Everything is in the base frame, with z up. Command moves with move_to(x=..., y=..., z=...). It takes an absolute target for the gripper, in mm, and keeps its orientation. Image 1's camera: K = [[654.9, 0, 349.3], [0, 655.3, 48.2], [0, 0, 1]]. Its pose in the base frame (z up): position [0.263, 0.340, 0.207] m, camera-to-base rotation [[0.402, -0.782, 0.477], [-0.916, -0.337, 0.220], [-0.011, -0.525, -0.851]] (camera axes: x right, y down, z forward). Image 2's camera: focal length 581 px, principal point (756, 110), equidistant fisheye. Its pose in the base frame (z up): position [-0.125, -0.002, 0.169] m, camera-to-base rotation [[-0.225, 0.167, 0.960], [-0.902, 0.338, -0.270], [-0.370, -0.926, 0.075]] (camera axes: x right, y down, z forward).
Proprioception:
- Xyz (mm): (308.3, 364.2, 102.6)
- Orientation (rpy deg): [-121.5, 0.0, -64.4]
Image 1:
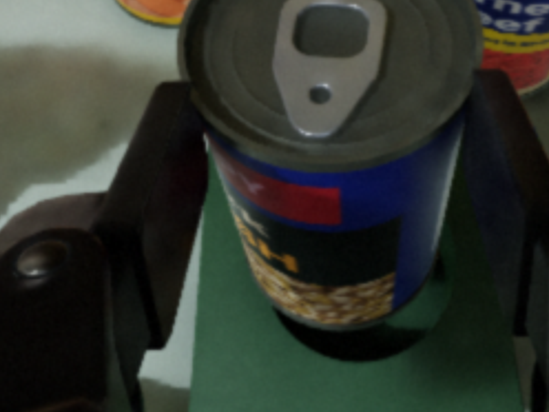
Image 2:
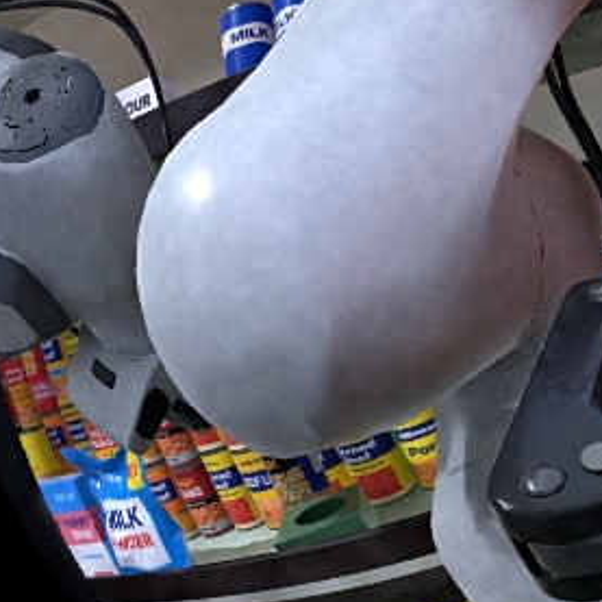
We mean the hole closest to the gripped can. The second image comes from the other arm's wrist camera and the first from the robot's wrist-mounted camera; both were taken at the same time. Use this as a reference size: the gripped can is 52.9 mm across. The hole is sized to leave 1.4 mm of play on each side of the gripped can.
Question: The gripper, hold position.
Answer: move_to(x=308.3, y=364.2, z=102.6)
